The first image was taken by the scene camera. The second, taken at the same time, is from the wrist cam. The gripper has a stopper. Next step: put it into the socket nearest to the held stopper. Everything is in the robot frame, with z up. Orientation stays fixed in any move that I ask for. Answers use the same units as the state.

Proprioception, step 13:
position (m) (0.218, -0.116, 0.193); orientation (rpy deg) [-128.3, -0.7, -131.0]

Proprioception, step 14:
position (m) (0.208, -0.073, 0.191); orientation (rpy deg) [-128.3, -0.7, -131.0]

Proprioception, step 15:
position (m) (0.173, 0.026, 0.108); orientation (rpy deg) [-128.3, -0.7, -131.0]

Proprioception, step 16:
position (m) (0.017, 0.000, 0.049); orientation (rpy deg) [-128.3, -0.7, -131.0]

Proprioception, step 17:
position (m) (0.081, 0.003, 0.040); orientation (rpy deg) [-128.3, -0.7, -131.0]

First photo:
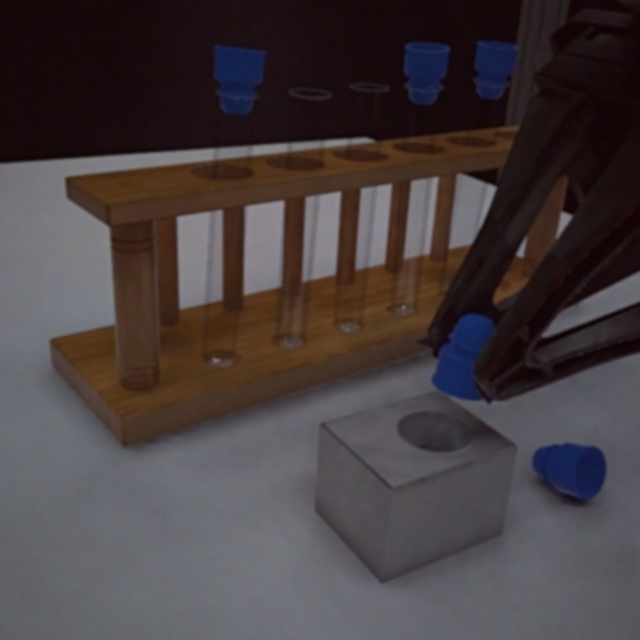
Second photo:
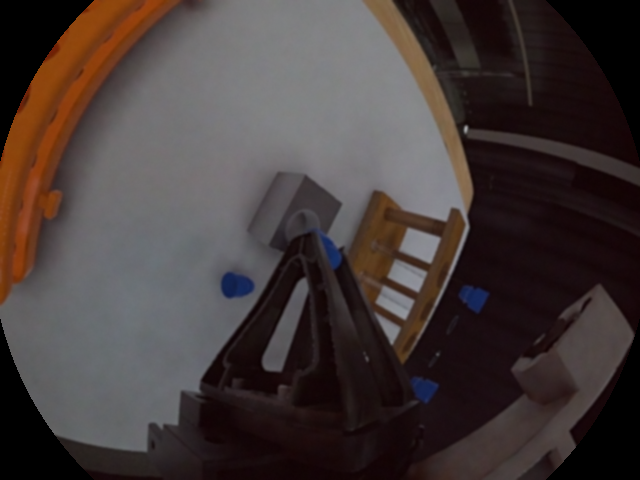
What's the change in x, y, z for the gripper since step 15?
(-0.092, -0.023, -0.068)
